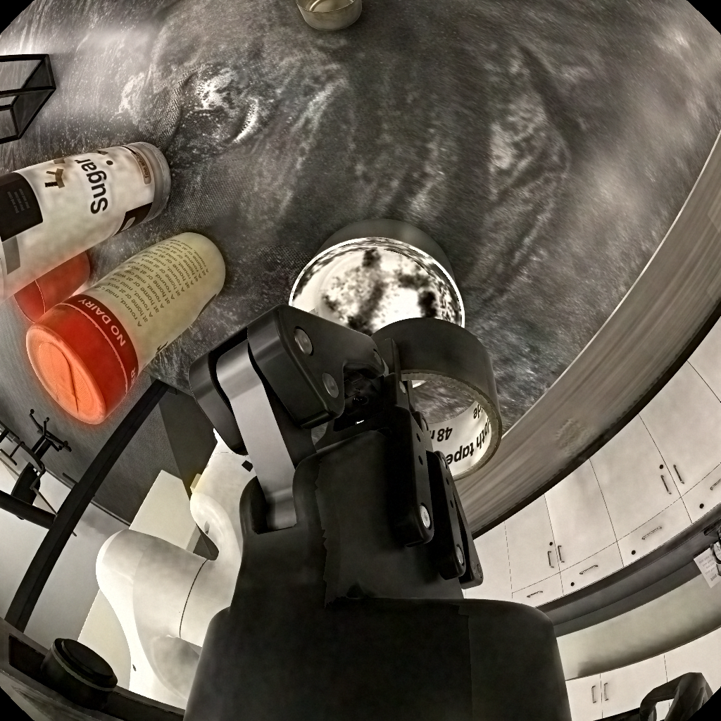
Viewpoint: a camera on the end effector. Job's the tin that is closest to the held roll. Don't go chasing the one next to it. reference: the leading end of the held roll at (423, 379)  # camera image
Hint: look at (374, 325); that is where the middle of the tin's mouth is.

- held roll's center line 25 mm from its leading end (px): (421, 406)
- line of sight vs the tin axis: 30 deg
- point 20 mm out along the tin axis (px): (371, 341)
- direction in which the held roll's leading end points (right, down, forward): [0.19, -0.57, 0.80]
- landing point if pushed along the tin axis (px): (422, 355)
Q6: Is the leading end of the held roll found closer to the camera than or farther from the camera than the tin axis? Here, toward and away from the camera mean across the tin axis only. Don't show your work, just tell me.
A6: farther
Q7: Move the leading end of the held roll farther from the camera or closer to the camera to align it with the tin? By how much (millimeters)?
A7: closer, 21.3 mm
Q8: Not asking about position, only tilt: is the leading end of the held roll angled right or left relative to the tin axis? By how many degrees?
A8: right, 4 deg
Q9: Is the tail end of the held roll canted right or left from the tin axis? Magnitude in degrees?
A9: left, 4 deg
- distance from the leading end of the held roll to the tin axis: 39.4 mm
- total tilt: 4 deg
